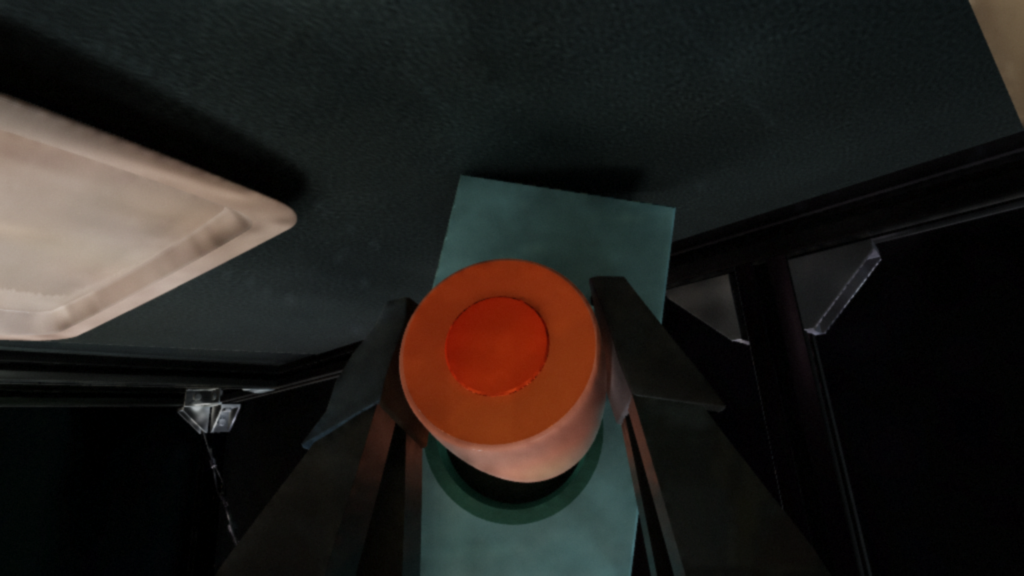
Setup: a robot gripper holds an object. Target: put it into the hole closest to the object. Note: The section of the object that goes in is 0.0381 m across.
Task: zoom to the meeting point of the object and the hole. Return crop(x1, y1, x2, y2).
crop(370, 226, 720, 576)
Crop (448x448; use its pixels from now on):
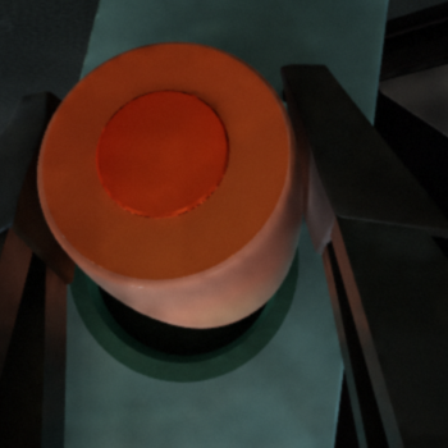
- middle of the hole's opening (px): [182, 255]
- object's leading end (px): [202, 228]
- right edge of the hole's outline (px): [282, 255]
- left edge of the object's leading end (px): [110, 231]
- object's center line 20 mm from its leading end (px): [185, 196]
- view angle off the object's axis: 17 degrees
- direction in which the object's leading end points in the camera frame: [0.17, 0.47, 0.87]
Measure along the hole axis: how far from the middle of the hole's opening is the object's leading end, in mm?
Hard to tell from nearly end-on: about 2 to 17 mm. A side view would settle it.
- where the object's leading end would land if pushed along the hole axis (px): [203, 232]
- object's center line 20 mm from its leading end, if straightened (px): [199, 221]
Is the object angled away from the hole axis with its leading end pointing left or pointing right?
right
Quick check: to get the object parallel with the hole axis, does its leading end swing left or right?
left
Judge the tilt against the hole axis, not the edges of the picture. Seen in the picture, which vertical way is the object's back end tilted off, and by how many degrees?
Up, 12°
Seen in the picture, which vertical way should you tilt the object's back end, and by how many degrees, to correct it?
Down, 12°
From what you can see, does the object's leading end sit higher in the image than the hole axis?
yes
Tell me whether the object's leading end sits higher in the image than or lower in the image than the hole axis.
higher
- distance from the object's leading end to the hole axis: 7 mm
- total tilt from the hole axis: 14 degrees
